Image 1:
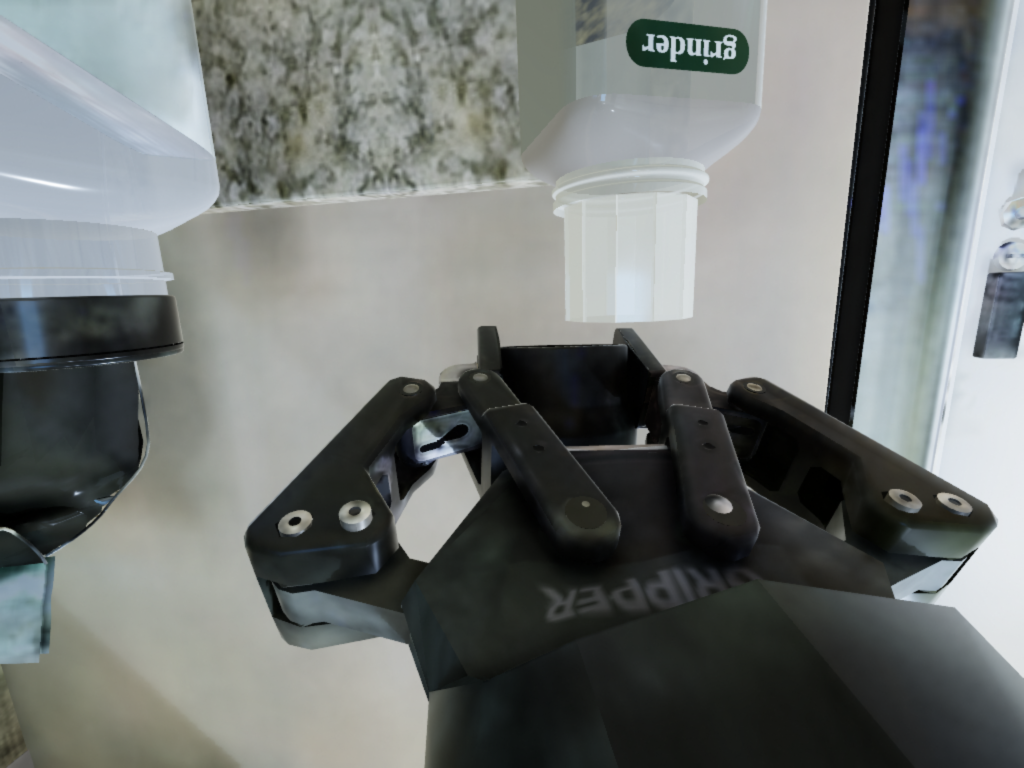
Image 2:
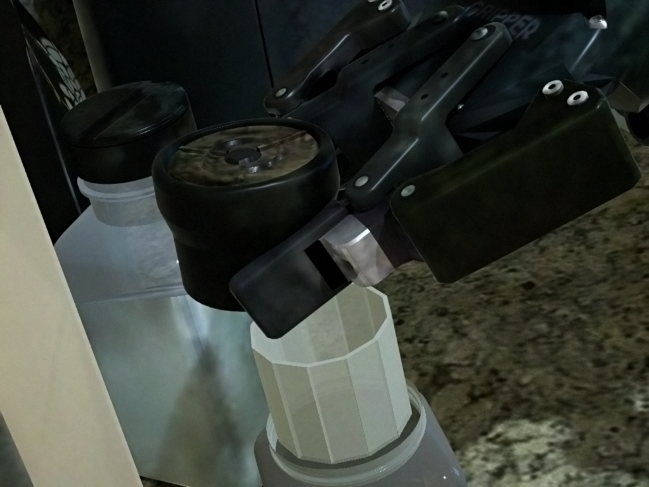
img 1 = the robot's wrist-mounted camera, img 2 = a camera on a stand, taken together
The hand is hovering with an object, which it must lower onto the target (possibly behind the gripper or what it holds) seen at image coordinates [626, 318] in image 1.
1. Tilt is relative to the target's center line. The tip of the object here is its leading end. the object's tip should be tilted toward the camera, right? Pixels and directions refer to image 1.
yes

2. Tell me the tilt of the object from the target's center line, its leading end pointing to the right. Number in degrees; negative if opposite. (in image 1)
-1

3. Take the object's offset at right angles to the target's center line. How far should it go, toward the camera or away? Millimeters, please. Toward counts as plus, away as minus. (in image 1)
+2 mm
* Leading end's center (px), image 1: (558, 345)
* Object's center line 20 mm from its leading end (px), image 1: (559, 401)
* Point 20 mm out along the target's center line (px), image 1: (625, 376)
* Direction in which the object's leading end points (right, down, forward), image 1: [-0.03, -0.99, -0.10]
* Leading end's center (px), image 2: (262, 271)
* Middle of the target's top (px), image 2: (319, 321)
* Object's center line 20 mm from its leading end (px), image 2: (252, 210)
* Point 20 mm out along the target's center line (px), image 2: (305, 262)
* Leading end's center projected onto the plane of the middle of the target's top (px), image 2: (269, 296)
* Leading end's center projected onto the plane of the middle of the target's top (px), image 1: (558, 319)
